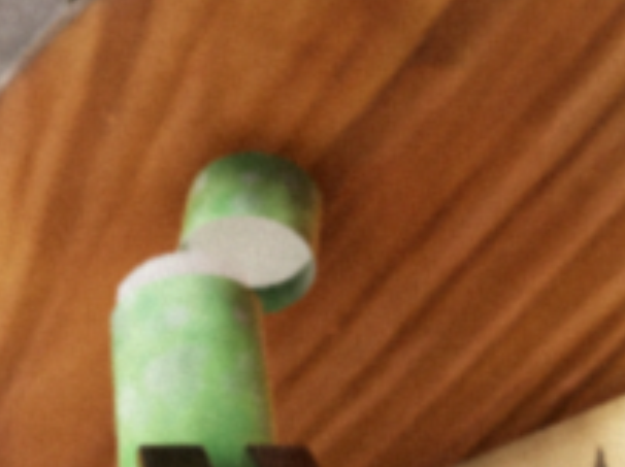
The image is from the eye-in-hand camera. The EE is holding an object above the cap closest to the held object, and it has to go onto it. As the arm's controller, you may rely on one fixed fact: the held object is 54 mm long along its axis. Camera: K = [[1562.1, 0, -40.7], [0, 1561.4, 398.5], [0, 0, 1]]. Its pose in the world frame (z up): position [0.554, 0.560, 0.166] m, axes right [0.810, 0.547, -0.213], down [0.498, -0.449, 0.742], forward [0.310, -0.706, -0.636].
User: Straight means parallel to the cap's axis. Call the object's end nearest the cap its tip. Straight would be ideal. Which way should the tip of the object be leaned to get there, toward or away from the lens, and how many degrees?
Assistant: Away from the lens, 10°

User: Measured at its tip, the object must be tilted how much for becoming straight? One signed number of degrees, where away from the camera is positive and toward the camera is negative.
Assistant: +10°

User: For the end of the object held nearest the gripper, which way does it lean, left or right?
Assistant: right

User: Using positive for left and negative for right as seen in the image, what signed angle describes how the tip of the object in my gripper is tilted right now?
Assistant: 13°

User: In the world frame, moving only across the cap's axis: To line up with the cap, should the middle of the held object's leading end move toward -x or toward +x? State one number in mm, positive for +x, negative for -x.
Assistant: 12

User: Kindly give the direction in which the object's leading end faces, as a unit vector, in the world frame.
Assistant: [-0.28, 0.02, -0.96]

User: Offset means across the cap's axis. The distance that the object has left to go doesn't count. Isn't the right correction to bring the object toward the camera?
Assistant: No

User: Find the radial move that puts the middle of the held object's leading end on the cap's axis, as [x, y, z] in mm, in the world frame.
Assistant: [11.9, -4.1, 0.0]

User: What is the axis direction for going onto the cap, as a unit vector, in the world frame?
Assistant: [0.00, 0.00, -1.00]
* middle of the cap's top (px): (248, 243)
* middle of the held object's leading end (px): (182, 285)
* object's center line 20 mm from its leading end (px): (197, 428)
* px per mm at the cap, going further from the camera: 5.5
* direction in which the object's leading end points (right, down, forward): [-0.01, -0.86, 0.51]

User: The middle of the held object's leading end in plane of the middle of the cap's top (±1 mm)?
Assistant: no
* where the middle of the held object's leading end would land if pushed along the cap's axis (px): (201, 178)
